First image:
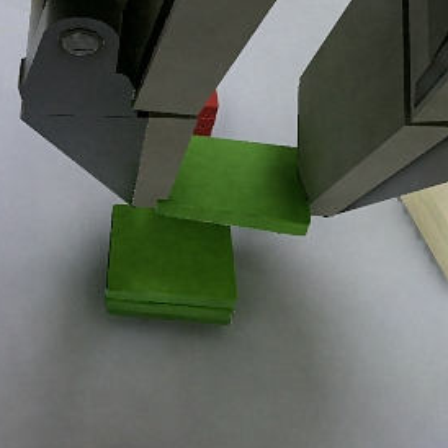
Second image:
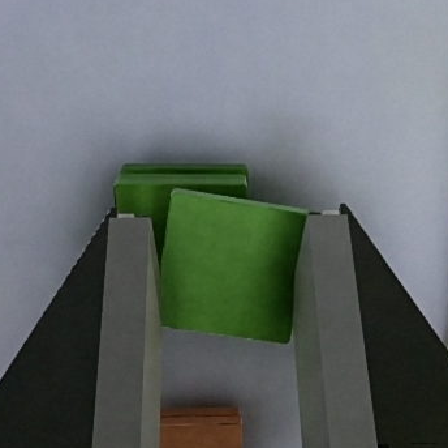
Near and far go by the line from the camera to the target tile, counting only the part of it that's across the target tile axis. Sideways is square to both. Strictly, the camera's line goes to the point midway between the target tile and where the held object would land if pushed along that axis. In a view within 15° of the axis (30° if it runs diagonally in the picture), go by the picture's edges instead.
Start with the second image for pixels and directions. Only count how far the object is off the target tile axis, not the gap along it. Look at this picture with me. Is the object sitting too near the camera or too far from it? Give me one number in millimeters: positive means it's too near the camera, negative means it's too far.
+3 mm
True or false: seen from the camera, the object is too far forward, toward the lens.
True
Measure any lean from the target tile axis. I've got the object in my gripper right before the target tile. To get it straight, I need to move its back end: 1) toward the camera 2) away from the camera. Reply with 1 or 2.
2
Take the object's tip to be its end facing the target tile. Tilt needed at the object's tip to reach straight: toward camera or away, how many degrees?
Toward, 6°
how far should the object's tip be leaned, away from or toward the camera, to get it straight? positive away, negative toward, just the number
-6°
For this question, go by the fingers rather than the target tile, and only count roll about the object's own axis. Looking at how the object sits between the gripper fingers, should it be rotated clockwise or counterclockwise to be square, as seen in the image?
Counterclockwise
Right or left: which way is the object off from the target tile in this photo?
It's off to the right.
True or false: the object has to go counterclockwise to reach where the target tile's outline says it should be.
True.
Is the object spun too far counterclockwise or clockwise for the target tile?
Clockwise
